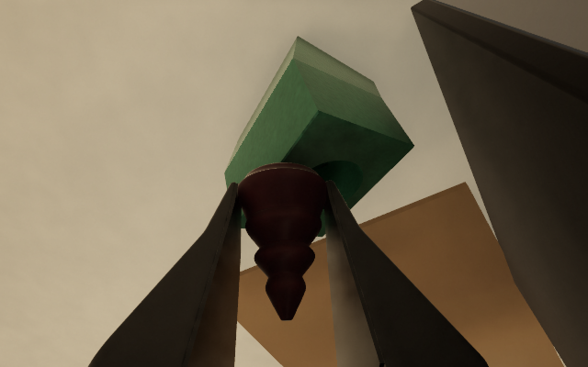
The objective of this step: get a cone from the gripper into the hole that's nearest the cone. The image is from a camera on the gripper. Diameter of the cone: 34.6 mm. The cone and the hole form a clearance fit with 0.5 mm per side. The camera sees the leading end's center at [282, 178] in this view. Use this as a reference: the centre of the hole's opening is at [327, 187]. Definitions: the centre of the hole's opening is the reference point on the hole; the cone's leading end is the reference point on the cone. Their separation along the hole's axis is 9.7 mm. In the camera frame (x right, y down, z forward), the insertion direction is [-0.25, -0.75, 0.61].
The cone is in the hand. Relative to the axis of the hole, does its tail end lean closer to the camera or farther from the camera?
Farther
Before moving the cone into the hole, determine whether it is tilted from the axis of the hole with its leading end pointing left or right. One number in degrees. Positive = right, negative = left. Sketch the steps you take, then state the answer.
Leading end at [282, 178]
50 mm back along its center line: [286, 315]
If it were straight, that would be at [320, 302]
The difference has a component of 39.6 px left
At about 3.21 px/mm, that's 39.6 / 3.21 = 12.3 mm
Its tail end leans asin(12.3 / 50) = 14° that way, so its leading end points right
Final answer: 14
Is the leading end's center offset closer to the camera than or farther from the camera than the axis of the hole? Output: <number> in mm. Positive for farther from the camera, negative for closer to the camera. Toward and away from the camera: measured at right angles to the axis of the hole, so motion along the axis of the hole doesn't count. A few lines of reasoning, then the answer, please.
Leading end at [282, 178], hole at [327, 187]
Gap along the axis ≈ 9.7 mm
Pushed straight in, it lands at [276, 161]
Its miss has a component of 41.4 px closer to the camera
Scale that way ≈ 1.42 px/mm
Offset = 41.4 / 1.42 = 29.2 mm
Final answer: -29.2
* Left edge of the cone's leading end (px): [246, 183]
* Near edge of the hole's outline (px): [320, 164]
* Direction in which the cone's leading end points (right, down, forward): [-0.04, -0.89, 0.46]
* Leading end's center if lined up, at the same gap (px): [334, 203]
